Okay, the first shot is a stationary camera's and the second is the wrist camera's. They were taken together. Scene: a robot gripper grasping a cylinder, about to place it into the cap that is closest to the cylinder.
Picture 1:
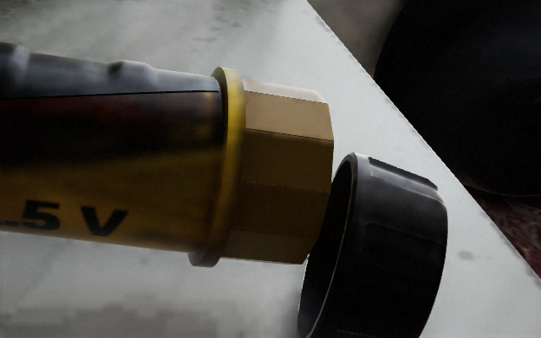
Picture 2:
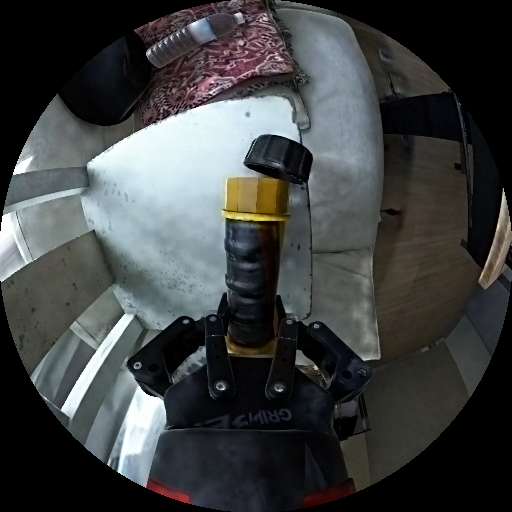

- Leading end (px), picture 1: (301, 178)
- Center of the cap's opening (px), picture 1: (323, 248)
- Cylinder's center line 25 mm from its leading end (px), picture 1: (207, 166)
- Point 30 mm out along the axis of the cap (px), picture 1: (211, 218)
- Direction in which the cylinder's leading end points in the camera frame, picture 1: [0.96, 0.12, 0.26]
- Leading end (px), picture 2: (258, 180)
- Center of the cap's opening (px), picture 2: (274, 174)
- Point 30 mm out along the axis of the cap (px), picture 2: (262, 209)
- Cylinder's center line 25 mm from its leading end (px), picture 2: (256, 214)
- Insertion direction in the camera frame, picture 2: [0.30, -0.89, -0.33]
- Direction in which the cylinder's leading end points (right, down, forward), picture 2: [0.06, -0.94, -0.33]
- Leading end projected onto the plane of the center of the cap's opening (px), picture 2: (262, 167)
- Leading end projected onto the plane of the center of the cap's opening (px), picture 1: (338, 188)
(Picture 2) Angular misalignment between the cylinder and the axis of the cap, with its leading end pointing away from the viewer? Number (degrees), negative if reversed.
0
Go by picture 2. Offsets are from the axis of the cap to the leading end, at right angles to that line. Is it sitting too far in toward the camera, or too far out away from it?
Too far in toward the camera
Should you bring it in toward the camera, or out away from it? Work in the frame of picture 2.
Out away from it
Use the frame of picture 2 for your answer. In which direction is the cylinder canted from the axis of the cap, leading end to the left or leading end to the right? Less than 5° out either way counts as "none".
Left
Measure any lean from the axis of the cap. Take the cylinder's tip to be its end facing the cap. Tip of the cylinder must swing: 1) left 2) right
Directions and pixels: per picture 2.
2
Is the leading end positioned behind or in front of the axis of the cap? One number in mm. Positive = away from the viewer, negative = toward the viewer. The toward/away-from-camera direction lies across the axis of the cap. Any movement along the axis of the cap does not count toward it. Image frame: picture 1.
1
